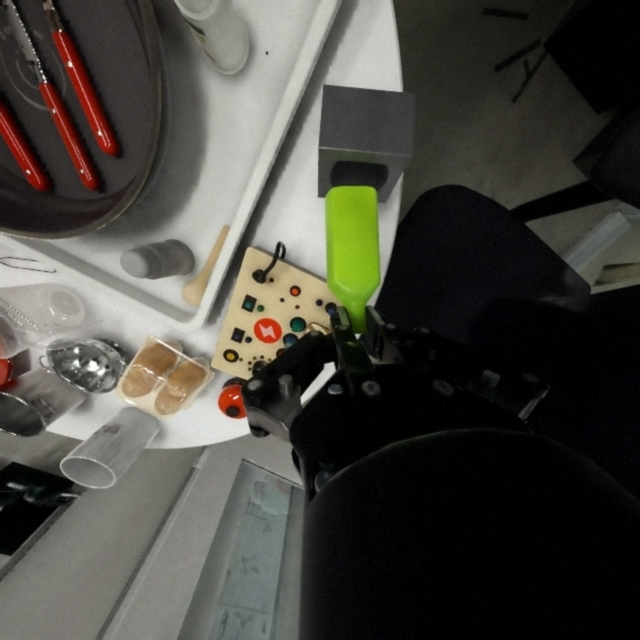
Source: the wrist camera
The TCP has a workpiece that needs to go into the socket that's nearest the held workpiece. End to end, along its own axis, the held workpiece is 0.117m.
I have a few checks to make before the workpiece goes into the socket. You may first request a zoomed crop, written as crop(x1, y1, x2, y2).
crop(230, 100, 470, 340)
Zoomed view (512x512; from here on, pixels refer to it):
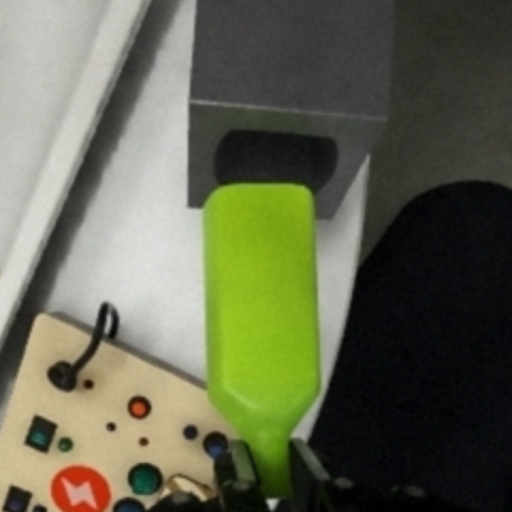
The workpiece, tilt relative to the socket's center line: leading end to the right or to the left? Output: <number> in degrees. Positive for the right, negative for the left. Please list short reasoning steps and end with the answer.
Leading end at (256, 210)
50 mm back along its center line: (260, 329)
If it were straight, that would be at (248, 330)
The difference has a component of 12.6 px to the right
At about 2.54 px/mm, that's 12.6 / 2.54 = 5.0 mm
Its rear end leans asin(5.0 / 50) = 6° that way, so its leading end points to the left
=> -6
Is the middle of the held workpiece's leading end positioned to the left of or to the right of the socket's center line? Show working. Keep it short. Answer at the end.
Leading end at (256, 210), socket at (273, 166)
Gap along the axis ≈ 16.3 mm
Pushed straight in, it lands at (259, 171)
Its miss has a component of 14.2 px to the left
Scale that way ≈ 2.5 px/mm
Offset = 14.2 / 2.5 = 5.7 mm
=> left
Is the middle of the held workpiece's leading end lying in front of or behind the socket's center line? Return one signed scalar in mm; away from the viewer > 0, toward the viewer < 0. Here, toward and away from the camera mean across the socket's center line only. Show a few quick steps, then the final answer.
Leading end at (256, 210), socket at (273, 166)
Gap along the axis ≈ 16.3 mm
Pushed straight in, it lands at (259, 171)
Its miss has a component of 4.7 px away from the viewer
Scale that way ≈ 1.89 px/mm
Offset = 4.7 / 1.89 = 2.5 mm
=> +2.5
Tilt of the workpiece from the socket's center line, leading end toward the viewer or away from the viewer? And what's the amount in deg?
away, 1 degree
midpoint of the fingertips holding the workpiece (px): (262, 462)
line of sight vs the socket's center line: 51 degrees
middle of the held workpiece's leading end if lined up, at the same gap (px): (271, 205)
